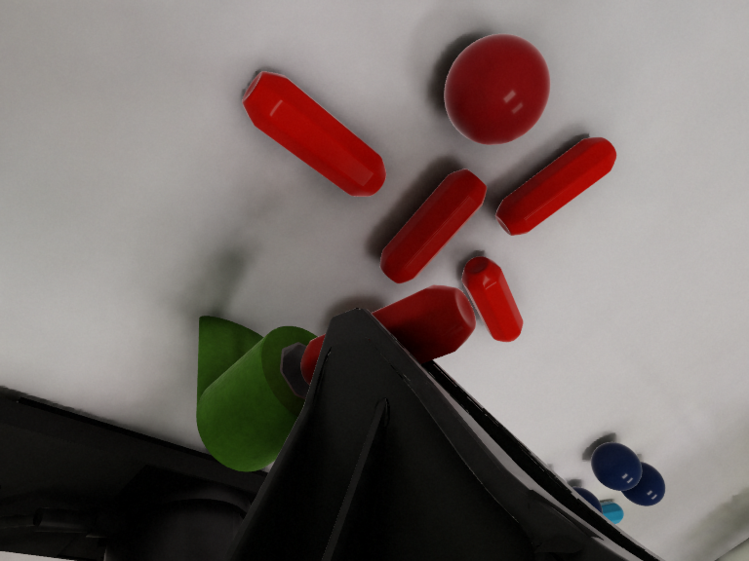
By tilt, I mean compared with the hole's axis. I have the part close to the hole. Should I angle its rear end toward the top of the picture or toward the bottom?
Top

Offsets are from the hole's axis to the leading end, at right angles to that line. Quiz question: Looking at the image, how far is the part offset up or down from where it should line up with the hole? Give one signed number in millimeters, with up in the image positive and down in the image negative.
-1 mm

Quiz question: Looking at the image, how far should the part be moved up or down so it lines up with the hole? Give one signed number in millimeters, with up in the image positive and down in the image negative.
+1 mm
